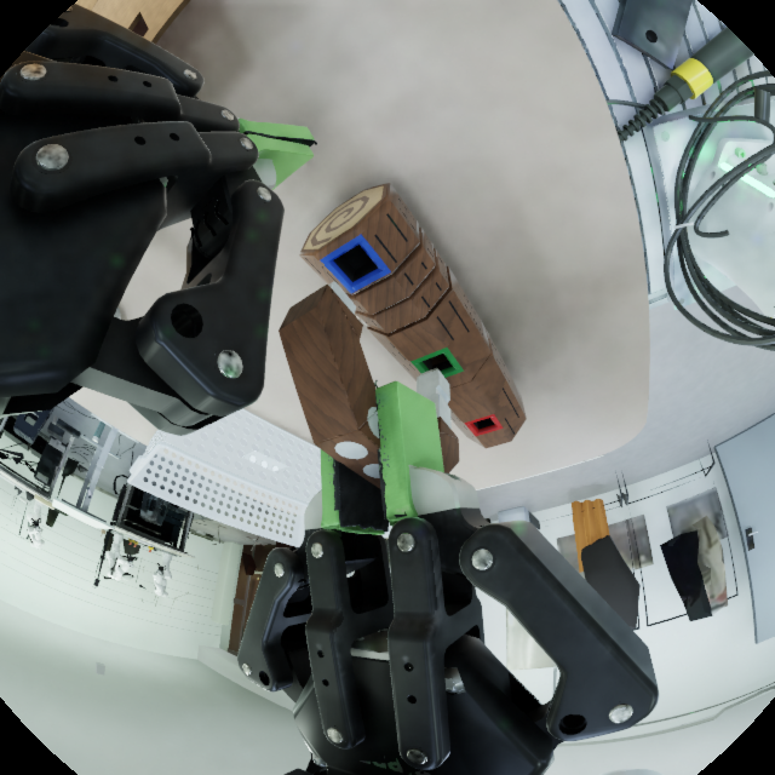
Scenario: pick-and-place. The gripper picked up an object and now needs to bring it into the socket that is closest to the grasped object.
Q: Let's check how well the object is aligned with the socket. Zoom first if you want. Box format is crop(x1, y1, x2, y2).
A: crop(370, 310, 500, 440)
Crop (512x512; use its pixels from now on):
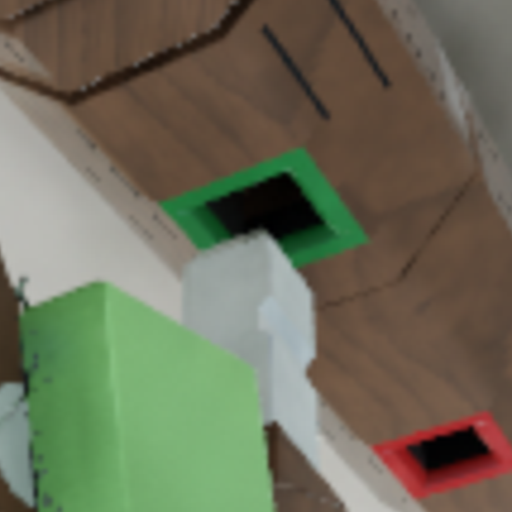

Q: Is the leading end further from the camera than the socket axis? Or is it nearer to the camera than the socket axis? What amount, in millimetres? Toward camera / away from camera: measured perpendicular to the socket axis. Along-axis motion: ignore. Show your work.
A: Leading end at (247, 260), socket at (266, 222)
Gap along the axis ≈ 10.5 mm
Pushed straight in, it lands at (244, 198)
Its miss has a component of 25.6 px nearer to the camera
Scale that way ≈ 5.06 px/mm
Offset = 25.6 / 5.06 = 5.1 mm
Answer: nearer, 5.1 mm

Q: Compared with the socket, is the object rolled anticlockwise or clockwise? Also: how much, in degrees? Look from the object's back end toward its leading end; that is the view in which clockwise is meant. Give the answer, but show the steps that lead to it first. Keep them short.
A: Across its leading end, its midline runs from (212, 273) to (283, 246)
Matched to the socket, that would run from (212, 273) to (283, 246)
So it's rolled about 0°
Answer: 0 deg

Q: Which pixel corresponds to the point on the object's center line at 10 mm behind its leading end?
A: (248, 320)

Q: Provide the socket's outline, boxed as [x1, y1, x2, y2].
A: [193, 172, 336, 268]

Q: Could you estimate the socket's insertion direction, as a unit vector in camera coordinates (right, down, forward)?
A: [0.04, -0.79, 0.61]
